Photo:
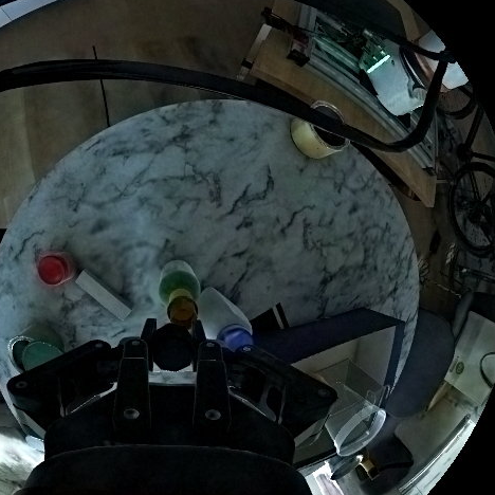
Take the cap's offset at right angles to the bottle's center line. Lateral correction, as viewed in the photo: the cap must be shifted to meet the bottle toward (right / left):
Right
